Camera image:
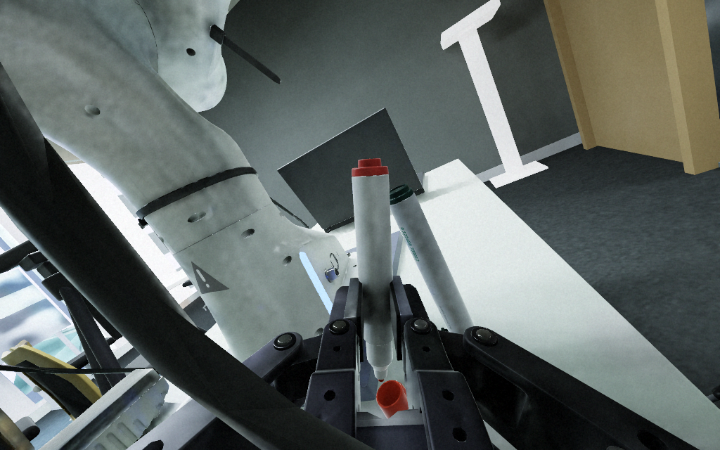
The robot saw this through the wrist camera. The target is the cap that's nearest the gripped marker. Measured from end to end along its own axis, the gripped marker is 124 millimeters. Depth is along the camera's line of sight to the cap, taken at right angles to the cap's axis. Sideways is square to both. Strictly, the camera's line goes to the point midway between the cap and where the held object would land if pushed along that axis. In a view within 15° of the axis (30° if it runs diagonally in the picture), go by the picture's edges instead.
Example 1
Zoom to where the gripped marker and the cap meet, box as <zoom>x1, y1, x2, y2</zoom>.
<zoom>310, 340, 410, 440</zoom>
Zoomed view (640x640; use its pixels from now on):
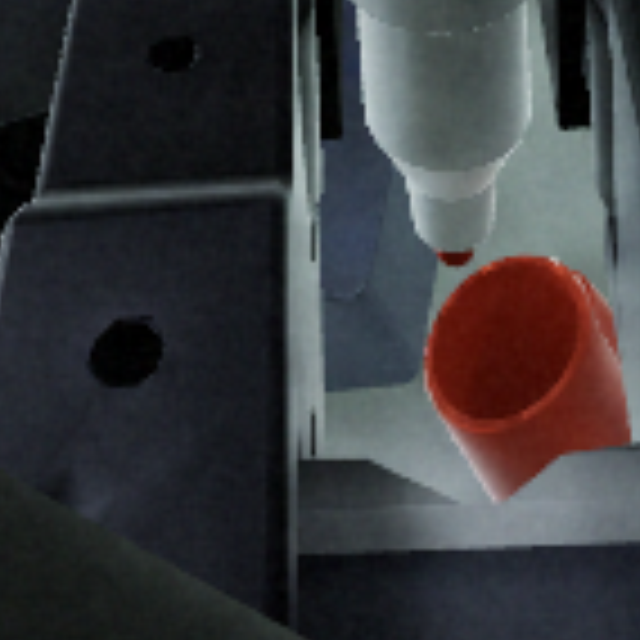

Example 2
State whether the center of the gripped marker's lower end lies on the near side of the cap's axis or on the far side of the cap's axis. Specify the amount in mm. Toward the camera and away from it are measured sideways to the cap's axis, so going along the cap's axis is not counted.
far side, 0.1 mm

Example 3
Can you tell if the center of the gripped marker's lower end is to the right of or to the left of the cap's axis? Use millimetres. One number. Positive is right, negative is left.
0.0

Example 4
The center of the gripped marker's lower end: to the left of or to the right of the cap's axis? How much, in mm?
0.0 mm

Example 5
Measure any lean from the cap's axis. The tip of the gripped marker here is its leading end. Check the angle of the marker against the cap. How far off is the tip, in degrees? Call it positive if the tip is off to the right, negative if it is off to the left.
-23°

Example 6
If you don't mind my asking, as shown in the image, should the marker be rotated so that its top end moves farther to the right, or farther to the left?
Its top end should move 23° farther to the left.

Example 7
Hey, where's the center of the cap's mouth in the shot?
x=505, y=338

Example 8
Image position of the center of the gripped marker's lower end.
x=455, y=259

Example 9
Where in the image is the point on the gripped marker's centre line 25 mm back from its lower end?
x=442, y=17

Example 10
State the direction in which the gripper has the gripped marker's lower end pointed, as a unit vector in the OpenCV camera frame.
[0.06, 0.97, 0.22]

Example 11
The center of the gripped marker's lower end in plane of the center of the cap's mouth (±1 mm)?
no

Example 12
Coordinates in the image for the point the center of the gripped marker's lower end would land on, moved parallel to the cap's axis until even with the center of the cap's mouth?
x=504, y=338

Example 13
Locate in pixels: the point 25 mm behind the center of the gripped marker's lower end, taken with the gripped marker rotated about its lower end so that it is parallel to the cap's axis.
x=327, y=54
